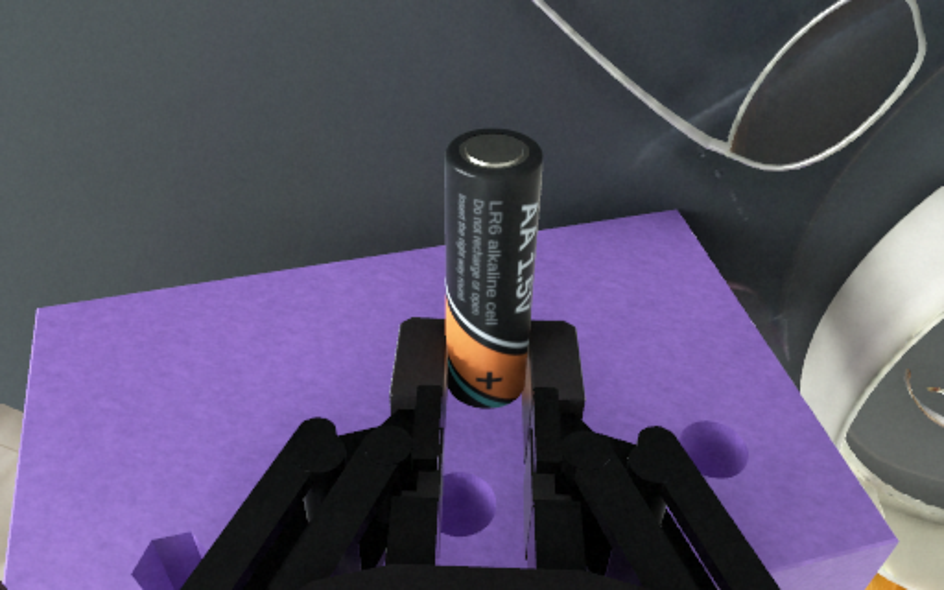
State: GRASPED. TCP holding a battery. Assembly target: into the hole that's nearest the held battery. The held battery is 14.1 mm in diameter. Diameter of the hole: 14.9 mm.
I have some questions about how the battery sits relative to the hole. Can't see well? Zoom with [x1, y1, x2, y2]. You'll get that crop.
[230, 20, 750, 540]
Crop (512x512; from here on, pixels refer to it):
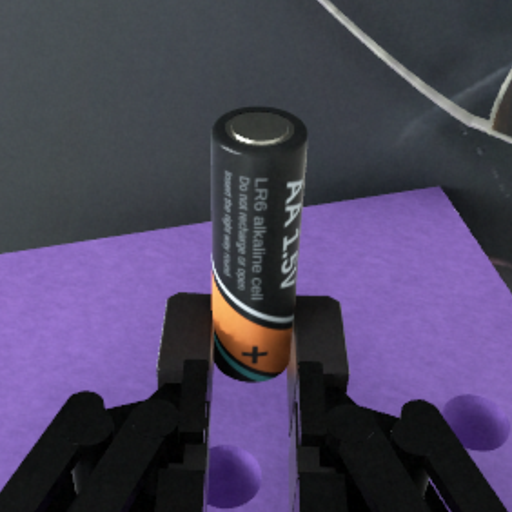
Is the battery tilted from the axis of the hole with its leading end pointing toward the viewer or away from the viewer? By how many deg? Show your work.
Leading end at [251, 361]
30 mm back along its center line: [256, 227]
If it were straight, that would be at [258, 238]
The difference has a component of 11.3 px away from the viewer
At about 4.28 px/mm, that's 11.3 / 4.28 = 2.6 mm
Its tail end leans asin(2.6 / 30) = 5° that way, so its leading end points toward the viewer
Answer: toward, 5 deg
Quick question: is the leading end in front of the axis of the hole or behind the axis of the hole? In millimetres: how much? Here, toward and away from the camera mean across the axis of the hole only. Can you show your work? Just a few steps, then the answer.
Leading end at [251, 361], hole at [225, 476]
Gap along the axis ≈ 33.7 mm
Pushed straight in, it lands at [245, 464]
Its miss has a component of 12.6 px away from the viewer
Scale that way ≈ 4.2 px/mm
Offset = 12.6 / 4.2 = 3.0 mm
Answer: behind, 3.0 mm
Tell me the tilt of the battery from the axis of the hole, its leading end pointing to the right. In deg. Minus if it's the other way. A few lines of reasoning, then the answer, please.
Leading end at [251, 361]
30 mm back along its center line: [256, 227]
If it were straight, that would be at [258, 238]
The difference has a component of 2.3 px to the left
At about 6.37 px/mm, that's 2.3 / 6.37 = 0.4 mm
Its tail end leans asin(0.4 / 30) = 1° that way, so its leading end points to the right
Answer: 1
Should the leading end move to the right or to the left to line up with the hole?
left
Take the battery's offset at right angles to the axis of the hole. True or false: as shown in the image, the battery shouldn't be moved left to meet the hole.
False
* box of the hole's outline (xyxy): [189, 445, 261, 508]
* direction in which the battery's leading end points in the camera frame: [-0.02, 0.77, 0.64]
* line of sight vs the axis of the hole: 32 deg
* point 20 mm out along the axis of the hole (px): [227, 418]
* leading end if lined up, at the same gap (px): [228, 373]
